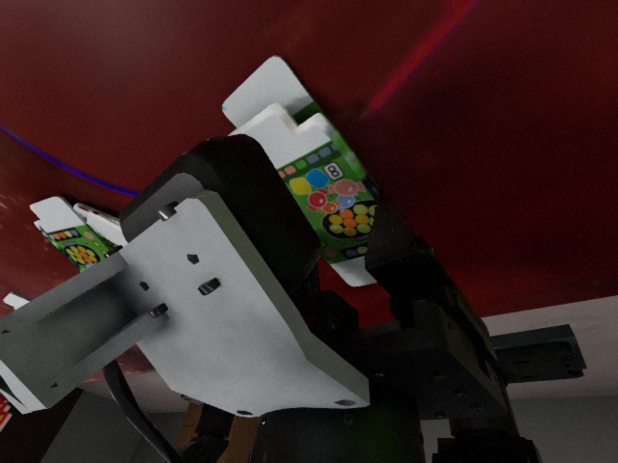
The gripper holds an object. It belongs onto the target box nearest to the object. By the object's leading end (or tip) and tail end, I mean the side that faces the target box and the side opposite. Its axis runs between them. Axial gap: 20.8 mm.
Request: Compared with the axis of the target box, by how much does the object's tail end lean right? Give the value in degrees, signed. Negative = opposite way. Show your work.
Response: Leading end at (332, 209)
10 mm back along its center line: (329, 221)
If it were straight, that would be at (331, 221)
The difference has a component of 2.4 px left
At about 1.78 px/mm, that's 2.4 / 1.78 = 1.3 mm
Its tail end leans asin(1.3 / 10) = 7° that way, so its leading end points right
Answer: -7

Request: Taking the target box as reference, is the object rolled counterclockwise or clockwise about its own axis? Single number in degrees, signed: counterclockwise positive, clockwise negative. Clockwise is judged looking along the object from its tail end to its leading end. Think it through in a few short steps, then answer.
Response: Across its leading end, its midline runs from (255, 114) to (388, 277)
Matched to the target box, that would run from (255, 113) to (387, 277)
So it's rolled about 1° counterclockwise
Answer: +1

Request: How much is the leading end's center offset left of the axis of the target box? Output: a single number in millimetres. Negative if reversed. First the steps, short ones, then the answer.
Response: Leading end at (332, 209), target box at (313, 179)
Gap along the axis ≈ 20.8 mm
Pushed straight on, it lands at (335, 188)
Its miss has a component of 22.6 px right
Scale that way ≈ 1.59 px/mm
Offset = 22.6 / 1.59 = 14.2 mm
Answer: -14.2

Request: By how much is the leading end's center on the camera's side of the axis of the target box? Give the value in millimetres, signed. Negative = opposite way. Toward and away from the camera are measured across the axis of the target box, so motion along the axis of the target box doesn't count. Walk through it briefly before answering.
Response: Leading end at (332, 209), target box at (313, 179)
Gap along the axis ≈ 20.8 mm
Pushed straight on, it lands at (335, 188)
Its miss has a component of 5.2 px farther from the camera
Scale that way ≈ 1.29 px/mm
Offset = 5.2 / 1.29 = 4.0 mm
Answer: -4.0
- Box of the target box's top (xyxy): [222, 62, 401, 245]
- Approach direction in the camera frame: [0.13, -0.71, 0.69]
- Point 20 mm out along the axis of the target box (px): (309, 199)
